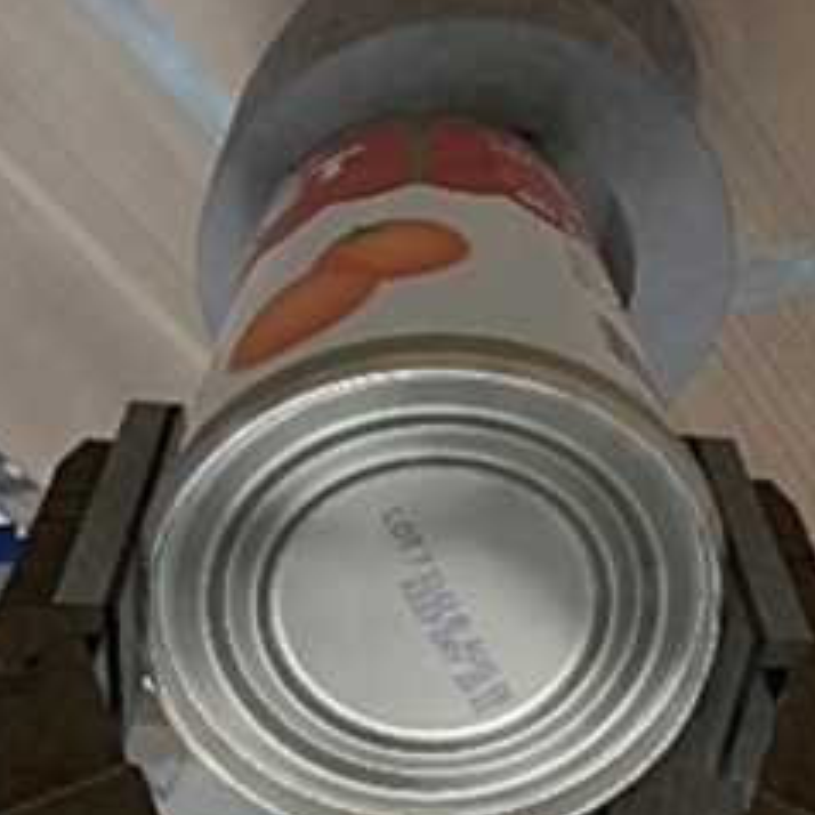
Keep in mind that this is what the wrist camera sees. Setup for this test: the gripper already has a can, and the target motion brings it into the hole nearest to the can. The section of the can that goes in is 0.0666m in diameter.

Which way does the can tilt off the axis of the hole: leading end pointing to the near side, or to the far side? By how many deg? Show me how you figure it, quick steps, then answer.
Leading end at (423,275)
50 mm back along its center line: (427,400)
If it were straight, that would be at (432,432)
The difference has a component of 30.3 px to the near side
At about 5.31 px/mm, that's 30.3 / 5.31 = 5.7 mm
Its rear end leans asin(5.7 / 50) = 7° that way, so its leading end points to the far side
So: far side, 7 degrees
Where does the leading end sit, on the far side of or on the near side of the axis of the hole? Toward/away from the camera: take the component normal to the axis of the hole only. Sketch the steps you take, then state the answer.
Leading end at (423,275), hole at (468,281)
Gap along the axis ≈ 5.0 mm
Pushed straight in, it lands at (422,263)
Its miss has a component of 22.6 px to the near side
Scale that way ≈ 4.37 px/mm
Offset = 22.6 / 4.37 = 5.2 mm
So: near side
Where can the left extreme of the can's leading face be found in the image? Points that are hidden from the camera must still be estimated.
(252,291)
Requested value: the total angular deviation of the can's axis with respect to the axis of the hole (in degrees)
7 degrees
